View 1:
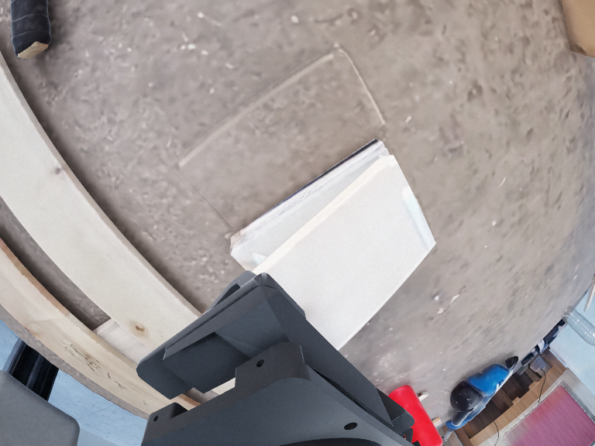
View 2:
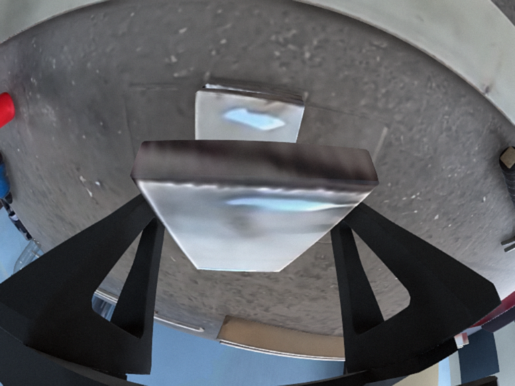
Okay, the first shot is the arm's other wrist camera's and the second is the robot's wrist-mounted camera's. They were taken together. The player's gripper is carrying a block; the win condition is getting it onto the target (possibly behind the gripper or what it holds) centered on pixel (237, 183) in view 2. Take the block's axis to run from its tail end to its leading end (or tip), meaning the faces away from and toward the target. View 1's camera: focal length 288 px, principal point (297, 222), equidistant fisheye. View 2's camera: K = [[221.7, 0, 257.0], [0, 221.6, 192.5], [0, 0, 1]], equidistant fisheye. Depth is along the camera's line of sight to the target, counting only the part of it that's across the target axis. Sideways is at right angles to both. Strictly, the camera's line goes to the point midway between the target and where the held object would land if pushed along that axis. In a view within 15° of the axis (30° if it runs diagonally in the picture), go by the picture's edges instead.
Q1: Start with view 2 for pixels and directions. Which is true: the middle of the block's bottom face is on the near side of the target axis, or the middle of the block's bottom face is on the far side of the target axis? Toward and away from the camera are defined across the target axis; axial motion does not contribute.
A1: near side
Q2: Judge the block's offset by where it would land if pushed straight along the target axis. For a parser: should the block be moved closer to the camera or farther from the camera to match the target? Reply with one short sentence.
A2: It should be moved farther from the camera.
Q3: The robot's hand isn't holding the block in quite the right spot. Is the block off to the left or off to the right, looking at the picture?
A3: It's off to the right.
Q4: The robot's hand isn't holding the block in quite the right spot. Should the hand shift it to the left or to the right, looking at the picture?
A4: It should shift it to the left.
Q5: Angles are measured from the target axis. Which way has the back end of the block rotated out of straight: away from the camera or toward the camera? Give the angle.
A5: Away from the camera, 16.7°
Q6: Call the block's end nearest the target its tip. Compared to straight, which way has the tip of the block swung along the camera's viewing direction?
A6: Toward the camera
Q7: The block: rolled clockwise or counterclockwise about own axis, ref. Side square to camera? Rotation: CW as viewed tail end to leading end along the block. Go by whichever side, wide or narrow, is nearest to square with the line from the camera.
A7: clockwise
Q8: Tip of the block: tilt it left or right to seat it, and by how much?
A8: Right by 13.8°
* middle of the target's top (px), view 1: (332, 234)
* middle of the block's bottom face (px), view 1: (331, 275)
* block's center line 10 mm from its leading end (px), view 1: (338, 279)
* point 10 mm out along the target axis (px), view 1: (336, 240)
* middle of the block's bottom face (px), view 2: (243, 227)
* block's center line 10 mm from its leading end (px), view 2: (243, 243)
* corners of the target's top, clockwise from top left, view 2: (192, 89), (305, 106), (268, 244), (199, 229)
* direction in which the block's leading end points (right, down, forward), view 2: [-0.01, -0.87, 0.49]
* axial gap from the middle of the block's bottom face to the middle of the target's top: 59.1 mm
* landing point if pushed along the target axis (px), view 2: (258, 171)
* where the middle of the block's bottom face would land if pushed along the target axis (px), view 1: (306, 233)
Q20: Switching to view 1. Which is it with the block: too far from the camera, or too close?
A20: Too close to the camera, 15.1 mm.
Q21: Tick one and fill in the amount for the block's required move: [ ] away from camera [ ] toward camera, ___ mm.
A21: Away from camera, 15.1 mm
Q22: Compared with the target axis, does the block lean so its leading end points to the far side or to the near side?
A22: far side
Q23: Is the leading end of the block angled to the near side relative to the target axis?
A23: no
